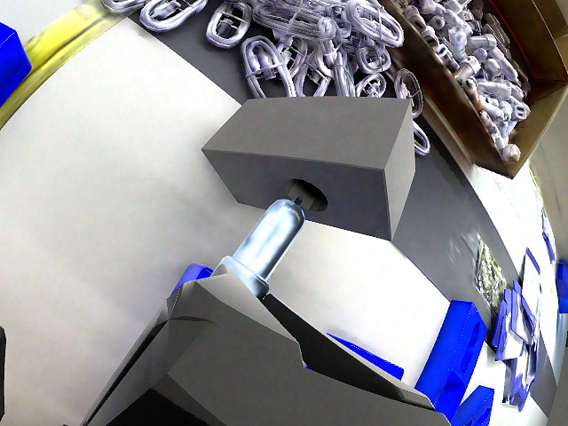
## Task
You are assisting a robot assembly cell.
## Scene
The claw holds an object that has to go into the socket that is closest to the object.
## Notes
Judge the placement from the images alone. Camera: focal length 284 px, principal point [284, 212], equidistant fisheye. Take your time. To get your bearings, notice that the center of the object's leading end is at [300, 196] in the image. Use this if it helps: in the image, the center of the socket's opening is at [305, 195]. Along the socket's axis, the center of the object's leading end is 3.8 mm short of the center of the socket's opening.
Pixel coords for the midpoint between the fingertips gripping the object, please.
[239, 291]
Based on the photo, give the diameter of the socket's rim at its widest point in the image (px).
49 px
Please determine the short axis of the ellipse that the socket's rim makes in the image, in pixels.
25 px
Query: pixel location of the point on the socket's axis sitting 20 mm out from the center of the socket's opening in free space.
[286, 228]
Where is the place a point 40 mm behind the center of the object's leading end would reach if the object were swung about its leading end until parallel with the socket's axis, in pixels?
[256, 267]
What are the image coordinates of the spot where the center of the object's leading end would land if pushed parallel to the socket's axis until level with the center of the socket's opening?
[304, 190]
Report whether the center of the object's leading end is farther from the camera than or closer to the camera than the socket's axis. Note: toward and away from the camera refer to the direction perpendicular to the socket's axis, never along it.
closer
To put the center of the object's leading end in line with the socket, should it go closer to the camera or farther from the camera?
farther
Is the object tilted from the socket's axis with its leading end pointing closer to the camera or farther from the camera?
closer
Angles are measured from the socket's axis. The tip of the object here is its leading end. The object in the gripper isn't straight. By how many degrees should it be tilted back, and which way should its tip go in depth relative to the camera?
9.7°, tip away from the camera
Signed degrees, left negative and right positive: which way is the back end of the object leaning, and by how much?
-3.6°
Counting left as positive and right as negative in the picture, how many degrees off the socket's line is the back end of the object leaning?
3.6°
